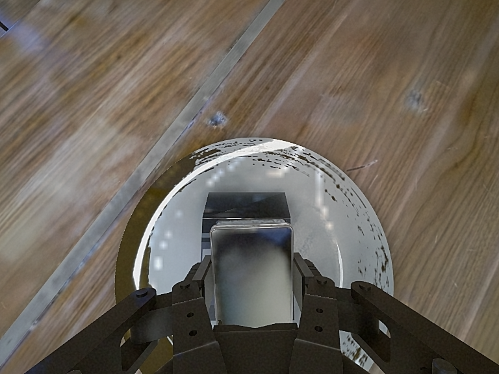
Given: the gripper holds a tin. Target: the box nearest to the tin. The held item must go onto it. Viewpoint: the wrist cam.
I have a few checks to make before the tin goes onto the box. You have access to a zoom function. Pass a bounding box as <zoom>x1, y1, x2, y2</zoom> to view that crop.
<zoom>110, 140, 330, 360</zoom>
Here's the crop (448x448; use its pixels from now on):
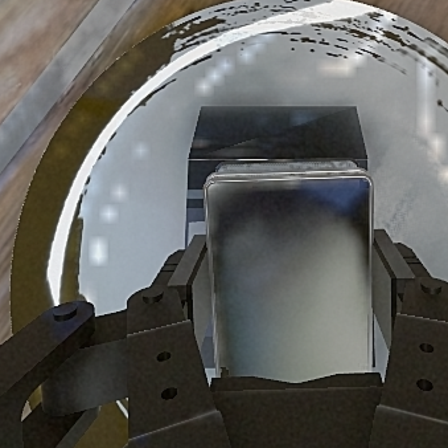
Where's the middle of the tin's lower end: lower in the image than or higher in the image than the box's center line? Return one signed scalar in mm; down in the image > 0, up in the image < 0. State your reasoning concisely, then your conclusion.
Leading end at [290, 253], box at [277, 257]
Gap along the axis ≈ 20.9 mm
Pushed straight on, it lands at [289, 244]
Its miss has a component of 13.4 px up in the image
Scale that way ≈ 2.55 px/mm
Offset = 13.4 / 2.55 = 5.3 mm
Final answer: -5.3
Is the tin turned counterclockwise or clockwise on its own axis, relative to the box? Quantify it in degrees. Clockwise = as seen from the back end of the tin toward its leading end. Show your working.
Across its leading end, its midline runs from [221, 256] to [358, 251]
Matched to the box, that would run from [221, 254] to [358, 253]
So it's rolled about 2° counterclockwise
Final answer: 2° counterclockwise
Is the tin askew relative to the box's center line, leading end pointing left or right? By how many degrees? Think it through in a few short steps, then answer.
Leading end at [290, 253]
20 mm back along its center line: [291, 289]
If it were straight, that would be at [291, 265]
The difference has a component of 0.4 px right
At about 3.13 px/mm, that's 0.4 / 3.13 = 0.1 mm
Its back end leans asin(0.1 / 20) = 0° that way
Final answer: 0°
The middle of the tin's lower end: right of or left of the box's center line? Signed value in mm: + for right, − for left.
4.7
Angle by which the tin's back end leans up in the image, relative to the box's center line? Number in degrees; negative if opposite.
-21
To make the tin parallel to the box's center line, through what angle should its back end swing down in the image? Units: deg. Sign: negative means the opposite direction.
-21
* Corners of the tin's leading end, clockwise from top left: [215, 160], [359, 155], [358, 339], [226, 343]
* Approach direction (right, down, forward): [0.00, 0.19, 0.98]
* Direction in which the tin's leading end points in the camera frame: [-0.01, -0.19, 0.98]
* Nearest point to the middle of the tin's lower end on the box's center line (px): [277, 269]
